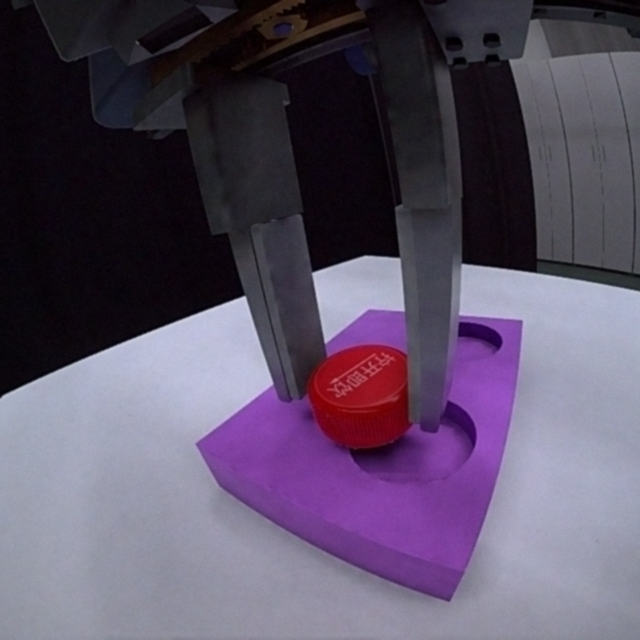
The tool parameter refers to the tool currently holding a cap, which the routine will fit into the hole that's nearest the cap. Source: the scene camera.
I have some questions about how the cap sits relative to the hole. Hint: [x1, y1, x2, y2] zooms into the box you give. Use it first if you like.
[220, 250, 550, 580]
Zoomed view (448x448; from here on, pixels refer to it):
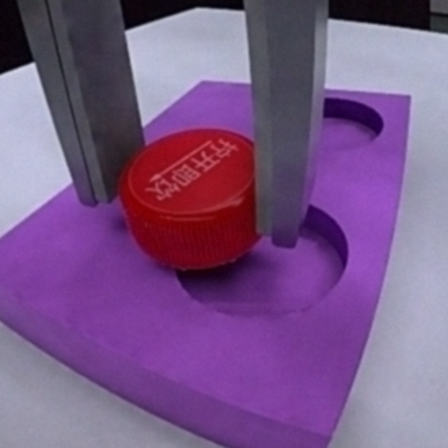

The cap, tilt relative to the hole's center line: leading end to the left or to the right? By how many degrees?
Right, 1°

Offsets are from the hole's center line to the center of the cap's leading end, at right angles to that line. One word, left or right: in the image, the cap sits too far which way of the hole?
left

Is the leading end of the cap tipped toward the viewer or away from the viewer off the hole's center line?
Away

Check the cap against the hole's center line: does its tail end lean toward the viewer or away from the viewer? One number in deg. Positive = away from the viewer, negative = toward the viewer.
-6

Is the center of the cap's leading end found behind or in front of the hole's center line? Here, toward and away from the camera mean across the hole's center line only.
Behind

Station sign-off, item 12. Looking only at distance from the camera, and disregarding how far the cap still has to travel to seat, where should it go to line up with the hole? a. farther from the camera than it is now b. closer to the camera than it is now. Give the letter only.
b
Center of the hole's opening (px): (260, 248)
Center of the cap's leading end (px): (200, 213)
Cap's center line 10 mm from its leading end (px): (193, 177)
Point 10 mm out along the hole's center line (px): (259, 209)
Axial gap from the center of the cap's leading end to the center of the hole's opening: 5.1 mm
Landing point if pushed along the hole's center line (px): (203, 232)
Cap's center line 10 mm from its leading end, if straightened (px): (195, 174)
